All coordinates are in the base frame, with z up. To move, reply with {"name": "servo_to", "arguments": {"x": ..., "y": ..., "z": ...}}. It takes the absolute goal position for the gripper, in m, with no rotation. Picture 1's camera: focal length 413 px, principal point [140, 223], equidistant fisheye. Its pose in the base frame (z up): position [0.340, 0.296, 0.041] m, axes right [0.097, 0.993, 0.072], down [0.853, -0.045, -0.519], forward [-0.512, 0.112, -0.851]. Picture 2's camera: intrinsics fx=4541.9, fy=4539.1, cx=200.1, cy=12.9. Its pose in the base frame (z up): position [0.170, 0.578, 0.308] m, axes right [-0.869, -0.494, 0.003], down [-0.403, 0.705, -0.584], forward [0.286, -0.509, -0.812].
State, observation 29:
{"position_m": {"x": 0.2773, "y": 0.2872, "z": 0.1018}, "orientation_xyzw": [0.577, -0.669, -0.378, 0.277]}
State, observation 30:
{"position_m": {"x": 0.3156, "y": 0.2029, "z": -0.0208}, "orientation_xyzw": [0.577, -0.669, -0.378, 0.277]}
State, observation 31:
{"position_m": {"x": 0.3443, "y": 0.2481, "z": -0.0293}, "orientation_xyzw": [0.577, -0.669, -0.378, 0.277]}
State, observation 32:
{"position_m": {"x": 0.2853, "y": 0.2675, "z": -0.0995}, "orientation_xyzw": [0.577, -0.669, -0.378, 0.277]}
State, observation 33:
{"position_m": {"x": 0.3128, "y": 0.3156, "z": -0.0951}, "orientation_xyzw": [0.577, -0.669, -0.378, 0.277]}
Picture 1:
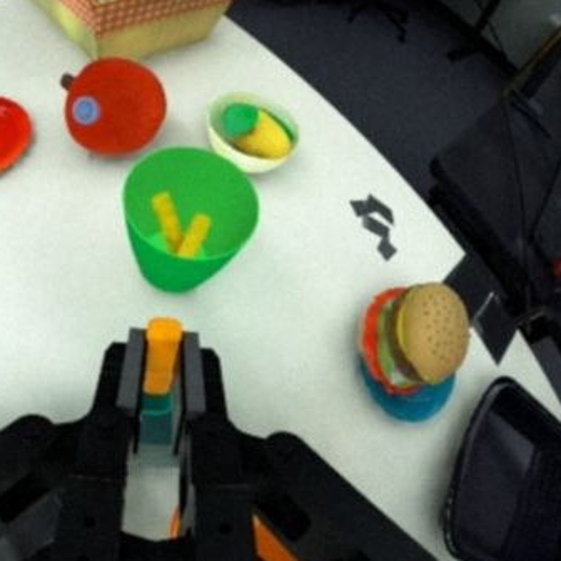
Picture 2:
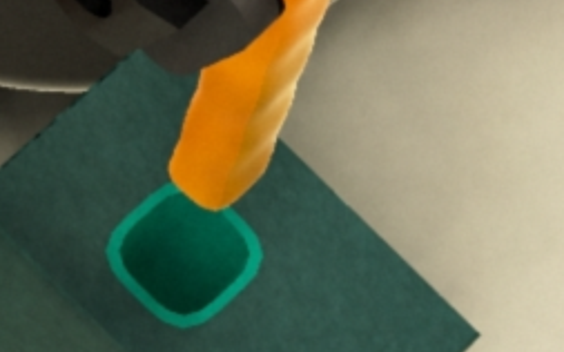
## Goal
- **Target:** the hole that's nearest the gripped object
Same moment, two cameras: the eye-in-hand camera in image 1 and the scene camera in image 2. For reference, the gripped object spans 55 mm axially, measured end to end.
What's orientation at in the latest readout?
[0.577, -0.669, -0.378, 0.277]
